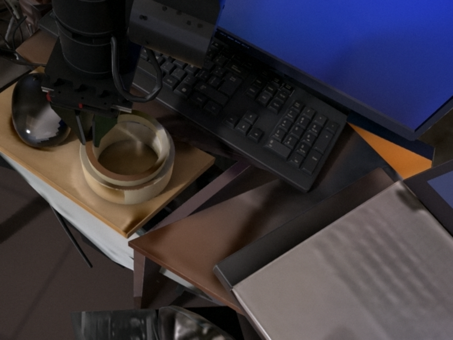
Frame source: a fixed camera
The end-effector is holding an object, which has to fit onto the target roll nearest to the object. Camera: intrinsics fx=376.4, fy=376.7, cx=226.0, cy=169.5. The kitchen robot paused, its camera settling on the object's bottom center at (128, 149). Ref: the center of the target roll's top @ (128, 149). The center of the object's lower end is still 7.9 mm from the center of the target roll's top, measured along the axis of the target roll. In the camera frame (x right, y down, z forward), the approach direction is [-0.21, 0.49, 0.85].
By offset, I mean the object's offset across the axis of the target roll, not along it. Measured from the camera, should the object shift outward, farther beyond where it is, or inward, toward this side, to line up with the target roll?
Outward
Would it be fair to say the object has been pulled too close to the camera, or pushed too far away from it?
pulled
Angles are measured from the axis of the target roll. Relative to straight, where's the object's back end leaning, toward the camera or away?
It's leaning toward the camera.
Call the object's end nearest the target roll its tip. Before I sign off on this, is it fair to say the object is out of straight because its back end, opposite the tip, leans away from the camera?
No
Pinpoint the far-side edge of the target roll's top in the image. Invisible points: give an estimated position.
(127, 112)
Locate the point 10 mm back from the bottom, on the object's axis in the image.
(127, 145)
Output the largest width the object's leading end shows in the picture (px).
80 px
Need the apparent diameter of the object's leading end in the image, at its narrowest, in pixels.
70 px
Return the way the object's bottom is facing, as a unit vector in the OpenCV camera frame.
[-0.21, 0.38, 0.90]
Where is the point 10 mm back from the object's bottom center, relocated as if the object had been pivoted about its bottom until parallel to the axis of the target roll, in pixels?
(128, 144)
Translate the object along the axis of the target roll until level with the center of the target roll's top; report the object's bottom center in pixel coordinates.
(128, 153)
